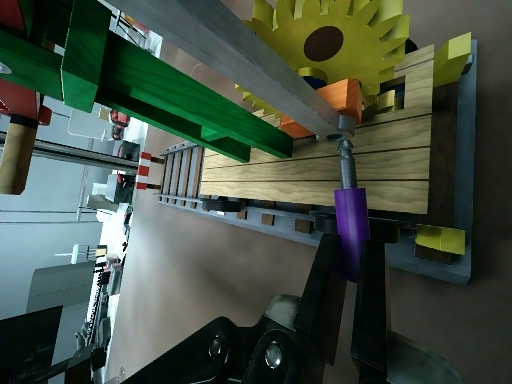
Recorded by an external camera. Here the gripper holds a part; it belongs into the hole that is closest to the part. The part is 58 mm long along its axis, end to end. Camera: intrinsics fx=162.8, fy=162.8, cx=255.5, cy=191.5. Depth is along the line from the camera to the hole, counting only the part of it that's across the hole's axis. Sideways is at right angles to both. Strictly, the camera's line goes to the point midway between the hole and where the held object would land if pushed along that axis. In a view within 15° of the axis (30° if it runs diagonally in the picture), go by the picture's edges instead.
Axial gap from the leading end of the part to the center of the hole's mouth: 2 mm
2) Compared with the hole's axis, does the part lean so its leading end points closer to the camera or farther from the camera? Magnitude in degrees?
10 deg closer
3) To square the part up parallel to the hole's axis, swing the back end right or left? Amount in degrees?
9 deg left
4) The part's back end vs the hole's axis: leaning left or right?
Right
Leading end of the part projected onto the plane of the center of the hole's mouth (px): (345, 136)
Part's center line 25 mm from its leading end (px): (350, 200)
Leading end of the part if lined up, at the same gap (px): (334, 142)
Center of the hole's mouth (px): (334, 138)
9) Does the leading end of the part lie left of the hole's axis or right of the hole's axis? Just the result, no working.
Right
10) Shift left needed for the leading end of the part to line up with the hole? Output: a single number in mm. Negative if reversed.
4
